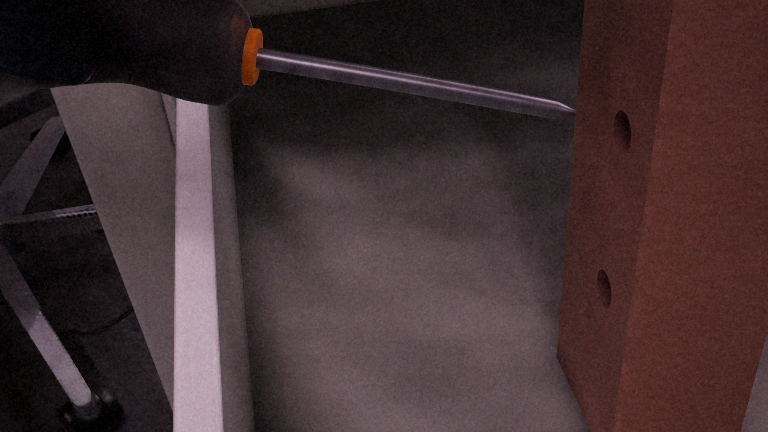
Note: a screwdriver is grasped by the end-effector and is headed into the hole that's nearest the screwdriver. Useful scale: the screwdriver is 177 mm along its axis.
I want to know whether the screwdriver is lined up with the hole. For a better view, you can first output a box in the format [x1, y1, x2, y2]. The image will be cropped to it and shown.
[400, 0, 670, 270]
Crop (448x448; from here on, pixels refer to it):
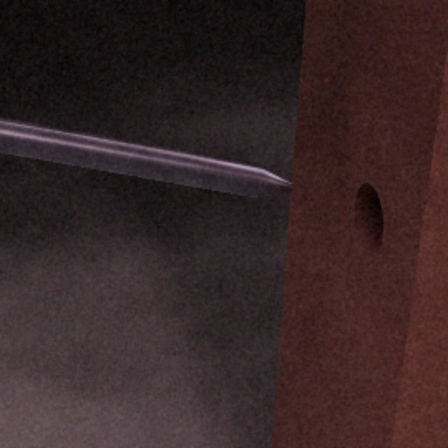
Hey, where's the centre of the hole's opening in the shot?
x=368, y=220
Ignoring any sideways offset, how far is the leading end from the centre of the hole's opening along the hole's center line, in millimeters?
8.9 mm
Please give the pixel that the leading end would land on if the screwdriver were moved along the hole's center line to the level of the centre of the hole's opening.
x=357, y=178
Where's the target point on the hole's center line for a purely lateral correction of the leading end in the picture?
x=301, y=228
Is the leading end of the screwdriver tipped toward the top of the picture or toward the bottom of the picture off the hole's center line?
down
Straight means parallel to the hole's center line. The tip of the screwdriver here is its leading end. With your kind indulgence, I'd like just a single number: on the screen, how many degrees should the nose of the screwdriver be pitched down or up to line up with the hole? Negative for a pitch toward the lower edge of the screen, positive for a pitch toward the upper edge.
+15.6°
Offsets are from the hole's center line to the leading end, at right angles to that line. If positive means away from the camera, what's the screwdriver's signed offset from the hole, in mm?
+2.7 mm
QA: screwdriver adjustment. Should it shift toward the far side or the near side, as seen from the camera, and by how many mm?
Near side, 2.7 mm
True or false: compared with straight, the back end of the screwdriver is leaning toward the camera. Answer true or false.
false
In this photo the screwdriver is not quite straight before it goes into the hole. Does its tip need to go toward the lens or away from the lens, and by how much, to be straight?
Away from the lens, 4.1°
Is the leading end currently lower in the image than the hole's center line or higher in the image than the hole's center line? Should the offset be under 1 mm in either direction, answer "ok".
higher
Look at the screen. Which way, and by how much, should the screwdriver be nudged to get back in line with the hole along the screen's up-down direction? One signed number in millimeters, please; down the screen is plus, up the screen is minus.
+5.5 mm
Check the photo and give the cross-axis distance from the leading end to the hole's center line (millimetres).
6.1 mm
